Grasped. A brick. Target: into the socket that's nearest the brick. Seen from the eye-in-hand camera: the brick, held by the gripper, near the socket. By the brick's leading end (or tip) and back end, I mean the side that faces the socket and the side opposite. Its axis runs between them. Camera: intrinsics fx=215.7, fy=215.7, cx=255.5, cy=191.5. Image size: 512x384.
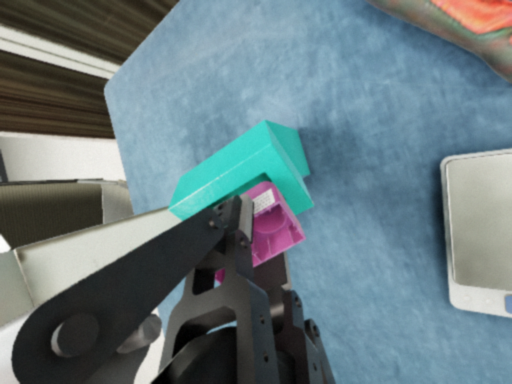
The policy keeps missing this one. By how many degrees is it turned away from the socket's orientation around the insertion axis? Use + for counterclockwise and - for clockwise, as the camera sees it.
-2°
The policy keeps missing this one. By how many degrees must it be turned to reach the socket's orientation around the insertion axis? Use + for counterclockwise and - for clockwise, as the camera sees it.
2°
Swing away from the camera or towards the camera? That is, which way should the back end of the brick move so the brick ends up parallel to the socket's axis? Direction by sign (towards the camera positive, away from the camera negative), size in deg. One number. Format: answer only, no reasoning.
-10
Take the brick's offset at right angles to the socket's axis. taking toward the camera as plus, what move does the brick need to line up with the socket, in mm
-3 mm
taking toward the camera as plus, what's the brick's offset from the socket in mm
+3 mm
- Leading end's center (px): [245, 212]
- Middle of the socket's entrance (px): [241, 206]
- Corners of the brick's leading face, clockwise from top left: [201, 219], [269, 176], [289, 205], [224, 243]
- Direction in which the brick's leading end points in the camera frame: [-0.08, -0.45, 0.89]
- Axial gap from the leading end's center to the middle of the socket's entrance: 10 mm
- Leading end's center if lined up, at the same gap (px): [241, 215]
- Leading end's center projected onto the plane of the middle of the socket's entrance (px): [244, 203]
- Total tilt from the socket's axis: 10°
